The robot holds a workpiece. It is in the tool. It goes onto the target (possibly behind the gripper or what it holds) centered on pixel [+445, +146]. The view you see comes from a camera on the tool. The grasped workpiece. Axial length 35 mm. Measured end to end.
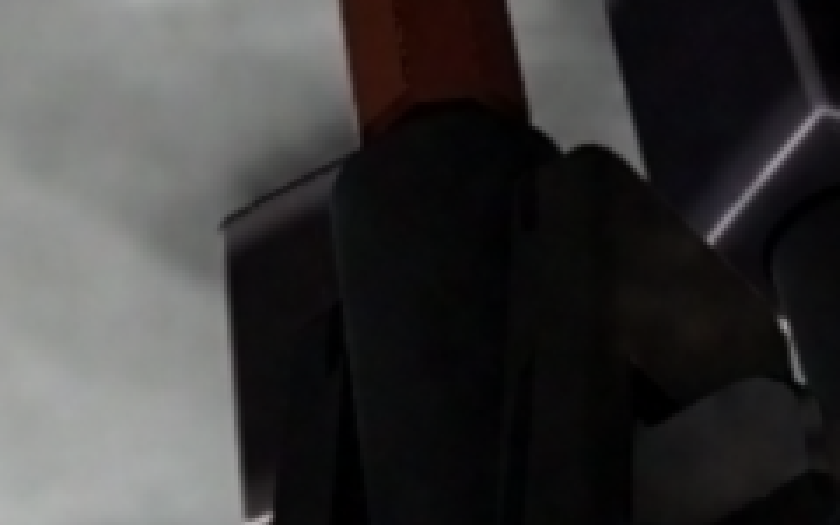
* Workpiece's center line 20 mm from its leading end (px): x=490, y=423
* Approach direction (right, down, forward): [-0.15, -0.67, 0.73]
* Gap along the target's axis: 1 mm
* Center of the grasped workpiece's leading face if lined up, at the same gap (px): x=447, y=160
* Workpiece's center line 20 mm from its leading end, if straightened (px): x=488, y=414
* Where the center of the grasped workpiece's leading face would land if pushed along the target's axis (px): x=447, y=175
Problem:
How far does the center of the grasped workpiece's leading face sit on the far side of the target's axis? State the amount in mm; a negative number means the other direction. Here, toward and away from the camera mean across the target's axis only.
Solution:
3
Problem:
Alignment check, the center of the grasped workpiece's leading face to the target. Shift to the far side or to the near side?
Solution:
Near side
